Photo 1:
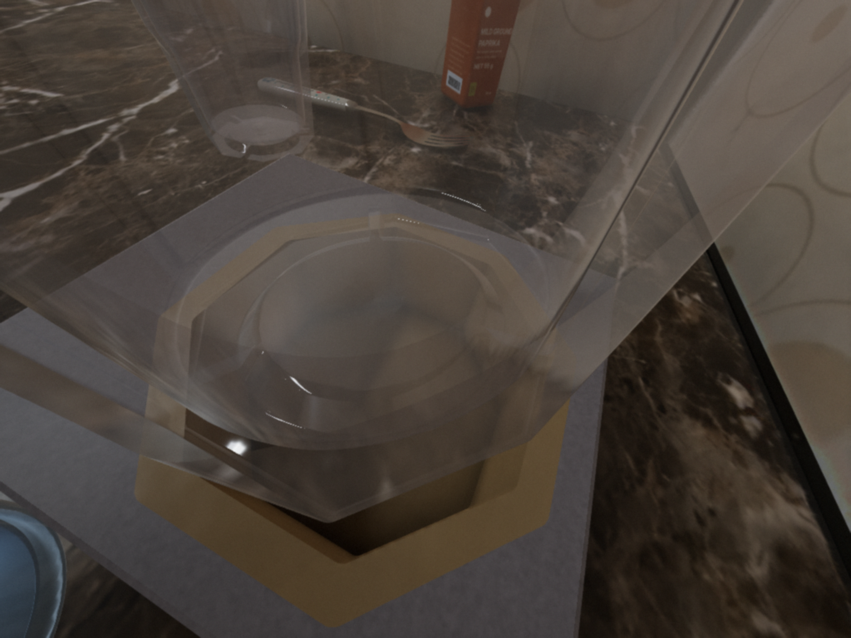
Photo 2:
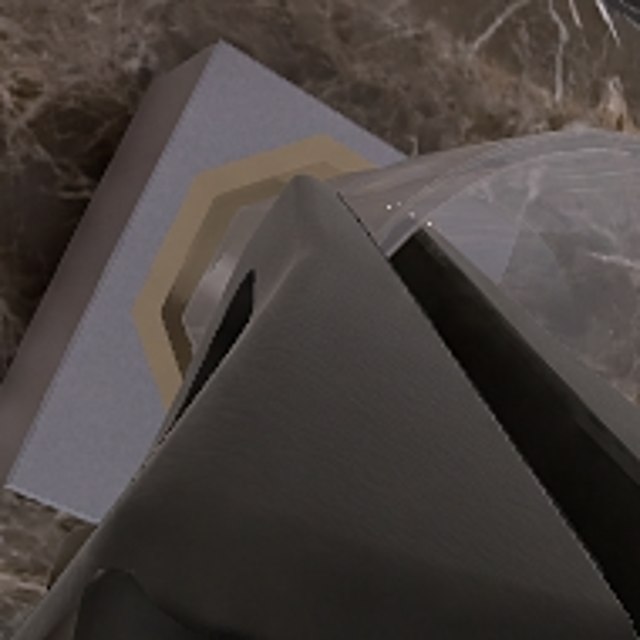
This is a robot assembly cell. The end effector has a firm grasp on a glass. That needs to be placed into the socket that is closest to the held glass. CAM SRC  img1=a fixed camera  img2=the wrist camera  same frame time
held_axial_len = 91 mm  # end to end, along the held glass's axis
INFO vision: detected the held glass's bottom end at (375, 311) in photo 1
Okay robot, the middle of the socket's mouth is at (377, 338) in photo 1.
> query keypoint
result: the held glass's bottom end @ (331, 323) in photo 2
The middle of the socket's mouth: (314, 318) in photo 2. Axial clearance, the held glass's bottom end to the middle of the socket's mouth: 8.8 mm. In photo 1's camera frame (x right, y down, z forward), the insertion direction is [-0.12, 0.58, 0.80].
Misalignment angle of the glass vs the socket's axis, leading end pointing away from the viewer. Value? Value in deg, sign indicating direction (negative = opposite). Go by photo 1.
-8.5
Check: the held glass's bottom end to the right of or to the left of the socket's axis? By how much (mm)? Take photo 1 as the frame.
left, 0.4 mm
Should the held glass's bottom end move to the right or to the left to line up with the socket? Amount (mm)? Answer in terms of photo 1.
right, 0.4 mm
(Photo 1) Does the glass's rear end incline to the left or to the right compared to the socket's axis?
left
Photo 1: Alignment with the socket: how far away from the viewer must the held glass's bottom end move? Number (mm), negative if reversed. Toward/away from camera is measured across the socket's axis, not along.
-0.4
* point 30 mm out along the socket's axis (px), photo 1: (376, 215)
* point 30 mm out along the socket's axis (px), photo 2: (383, 328)
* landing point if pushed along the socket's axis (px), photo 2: (312, 320)
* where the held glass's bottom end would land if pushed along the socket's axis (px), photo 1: (375, 336)
